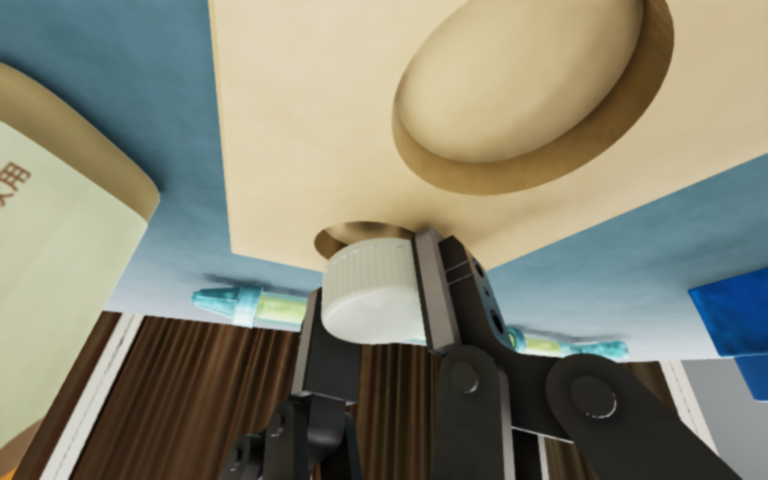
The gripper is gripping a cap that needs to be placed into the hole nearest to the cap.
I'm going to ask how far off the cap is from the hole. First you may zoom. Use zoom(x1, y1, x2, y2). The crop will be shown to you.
zoom(270, 150, 520, 400)
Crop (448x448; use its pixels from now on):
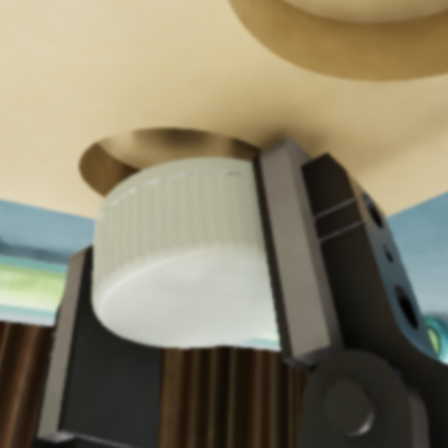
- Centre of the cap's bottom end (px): (199,222)
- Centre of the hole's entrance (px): (183,182)
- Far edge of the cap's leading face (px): (196,270)
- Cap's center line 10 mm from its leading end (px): (203,266)
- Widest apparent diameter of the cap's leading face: 204 px
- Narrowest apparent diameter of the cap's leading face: 113 px
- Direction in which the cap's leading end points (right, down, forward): [-0.09, -0.76, 0.65]
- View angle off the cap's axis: 57°
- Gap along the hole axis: 8.8 mm
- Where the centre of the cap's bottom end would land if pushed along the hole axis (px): (201,183)
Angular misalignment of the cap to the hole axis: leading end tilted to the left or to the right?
Left
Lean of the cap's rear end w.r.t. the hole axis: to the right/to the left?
Right
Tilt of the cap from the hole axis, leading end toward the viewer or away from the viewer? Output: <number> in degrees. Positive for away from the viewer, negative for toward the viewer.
13
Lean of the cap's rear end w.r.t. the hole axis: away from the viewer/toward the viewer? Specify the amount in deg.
13° toward
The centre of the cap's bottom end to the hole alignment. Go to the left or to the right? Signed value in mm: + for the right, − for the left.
-3.9
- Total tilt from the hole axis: 15°
